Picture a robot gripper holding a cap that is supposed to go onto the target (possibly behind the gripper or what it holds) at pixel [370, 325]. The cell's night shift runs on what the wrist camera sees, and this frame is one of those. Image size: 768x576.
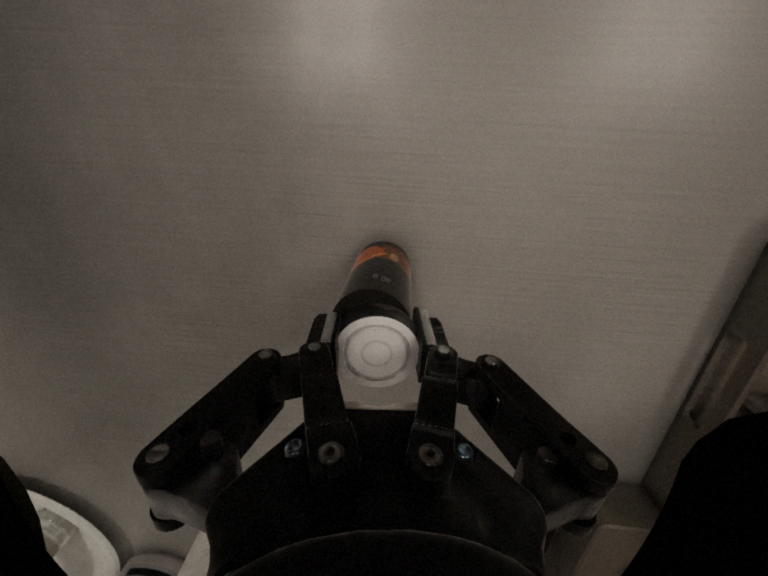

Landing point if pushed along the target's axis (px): (377, 336)

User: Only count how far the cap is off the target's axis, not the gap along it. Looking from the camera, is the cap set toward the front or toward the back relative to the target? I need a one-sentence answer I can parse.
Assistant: It is set toward the back.
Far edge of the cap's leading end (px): (370, 370)
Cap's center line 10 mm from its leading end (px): (376, 350)

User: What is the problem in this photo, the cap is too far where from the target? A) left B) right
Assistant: B
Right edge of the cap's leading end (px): (416, 344)
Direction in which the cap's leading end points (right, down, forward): [0.00, -0.43, 0.90]
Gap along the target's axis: 1.9 mm

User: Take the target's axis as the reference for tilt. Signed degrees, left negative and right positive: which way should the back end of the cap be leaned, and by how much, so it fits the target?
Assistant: -5°
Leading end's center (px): (377, 338)
